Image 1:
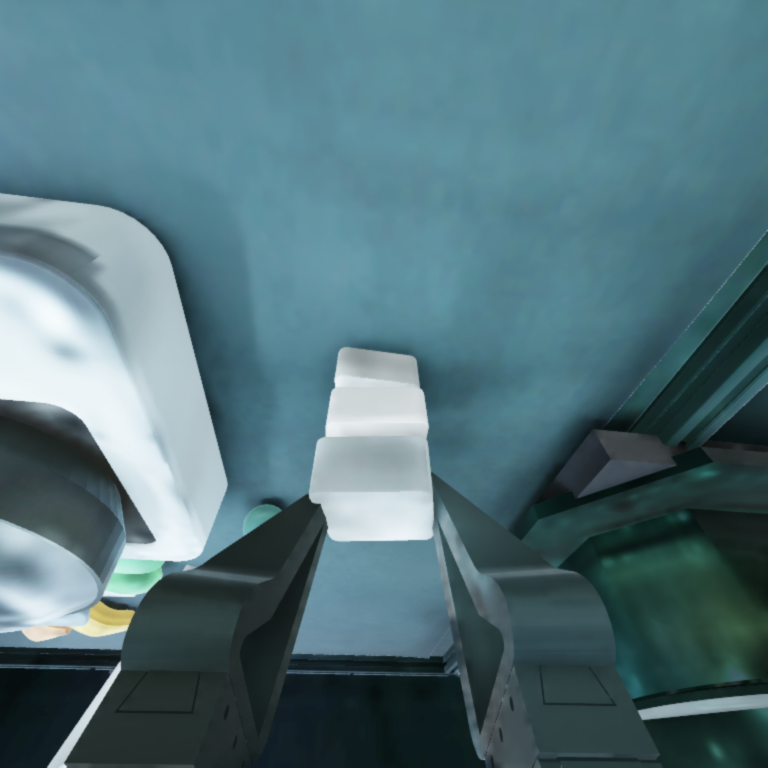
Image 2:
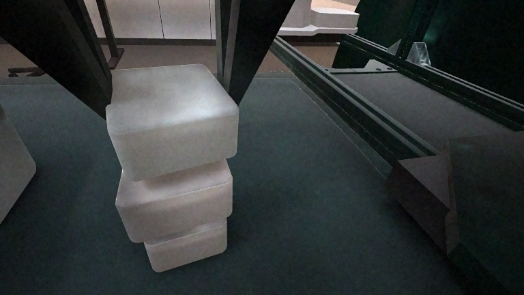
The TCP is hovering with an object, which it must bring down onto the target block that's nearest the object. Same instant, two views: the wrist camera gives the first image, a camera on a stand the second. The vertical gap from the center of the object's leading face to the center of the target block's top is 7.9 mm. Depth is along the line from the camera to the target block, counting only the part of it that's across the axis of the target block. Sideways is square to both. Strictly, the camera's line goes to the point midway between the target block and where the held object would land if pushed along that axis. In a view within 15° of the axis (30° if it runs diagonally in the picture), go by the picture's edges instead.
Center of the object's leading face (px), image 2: [175, 136]

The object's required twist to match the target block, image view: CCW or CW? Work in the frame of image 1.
CW

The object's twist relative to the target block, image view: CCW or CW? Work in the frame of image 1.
CCW
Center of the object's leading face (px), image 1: [377, 464]
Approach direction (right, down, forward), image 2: [-0.08, 0.81, 0.58]
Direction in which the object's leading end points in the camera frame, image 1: [0.01, -0.72, 0.69]
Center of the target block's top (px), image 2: [175, 159]
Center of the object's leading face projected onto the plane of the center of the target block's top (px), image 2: [177, 151]
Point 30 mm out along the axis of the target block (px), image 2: [163, 91]
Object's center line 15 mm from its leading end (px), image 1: [377, 501]

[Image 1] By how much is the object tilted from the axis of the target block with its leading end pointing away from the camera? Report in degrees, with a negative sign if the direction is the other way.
-5.8

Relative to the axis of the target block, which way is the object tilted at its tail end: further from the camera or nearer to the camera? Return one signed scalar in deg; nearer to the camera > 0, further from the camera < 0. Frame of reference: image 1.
-5.8
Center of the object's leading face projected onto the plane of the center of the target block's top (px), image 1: [377, 448]
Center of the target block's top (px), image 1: [373, 456]

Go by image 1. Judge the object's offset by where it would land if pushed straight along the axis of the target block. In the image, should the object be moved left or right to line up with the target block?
Left

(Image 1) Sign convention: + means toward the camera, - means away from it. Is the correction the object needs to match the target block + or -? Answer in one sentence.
The correction is -.
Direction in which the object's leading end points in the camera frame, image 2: [-0.10, 0.74, 0.66]

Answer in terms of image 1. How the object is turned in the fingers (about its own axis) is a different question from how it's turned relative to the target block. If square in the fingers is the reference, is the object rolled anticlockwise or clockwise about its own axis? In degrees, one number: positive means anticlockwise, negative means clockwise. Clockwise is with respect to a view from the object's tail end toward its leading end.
6.2

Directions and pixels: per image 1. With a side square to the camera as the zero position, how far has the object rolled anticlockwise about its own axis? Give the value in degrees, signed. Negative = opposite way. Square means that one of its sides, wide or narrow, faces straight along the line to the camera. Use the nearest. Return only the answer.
6.4
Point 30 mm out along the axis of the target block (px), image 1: [372, 525]

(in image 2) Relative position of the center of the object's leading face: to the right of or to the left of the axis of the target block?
Right

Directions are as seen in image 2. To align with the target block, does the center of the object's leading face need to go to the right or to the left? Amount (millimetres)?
1.6 mm left
